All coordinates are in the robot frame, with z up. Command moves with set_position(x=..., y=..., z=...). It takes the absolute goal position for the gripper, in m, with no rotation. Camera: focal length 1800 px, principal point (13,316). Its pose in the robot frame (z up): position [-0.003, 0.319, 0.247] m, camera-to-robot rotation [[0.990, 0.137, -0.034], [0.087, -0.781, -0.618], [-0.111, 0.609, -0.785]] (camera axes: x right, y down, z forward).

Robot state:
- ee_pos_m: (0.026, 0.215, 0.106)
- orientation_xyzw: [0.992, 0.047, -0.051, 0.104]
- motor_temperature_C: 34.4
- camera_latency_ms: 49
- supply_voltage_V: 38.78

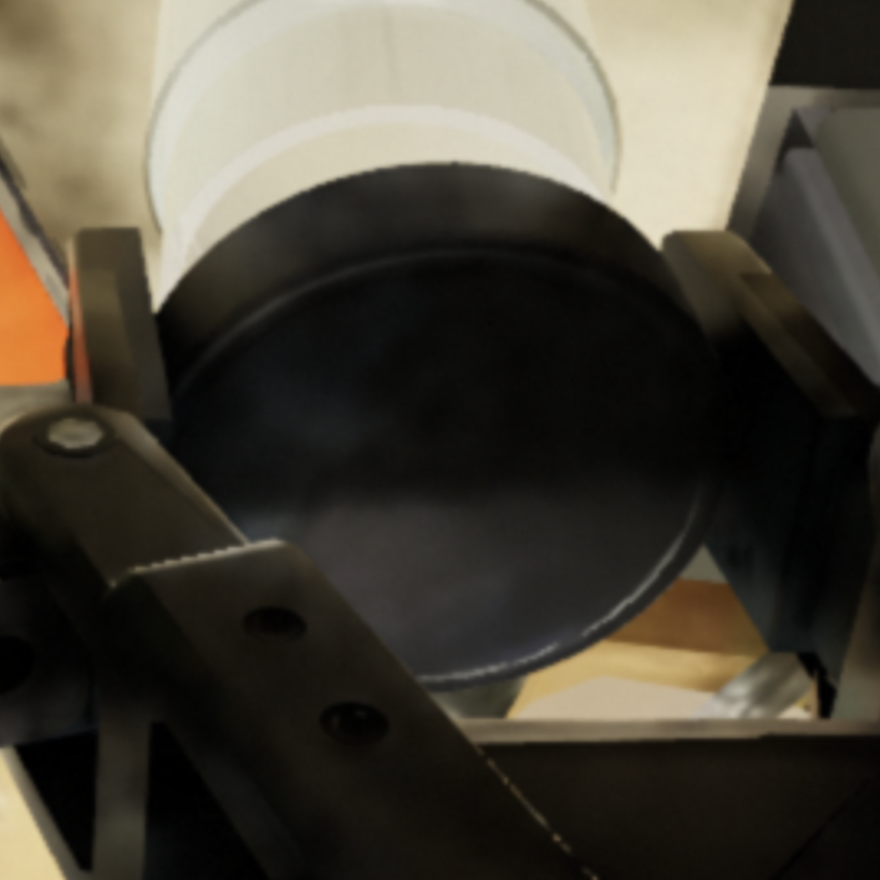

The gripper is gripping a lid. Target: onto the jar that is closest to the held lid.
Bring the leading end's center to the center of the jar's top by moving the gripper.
set_position(x=0.023, y=0.224, z=0.103)
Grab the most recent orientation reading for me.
[0.992, 0.047, -0.051, 0.104]
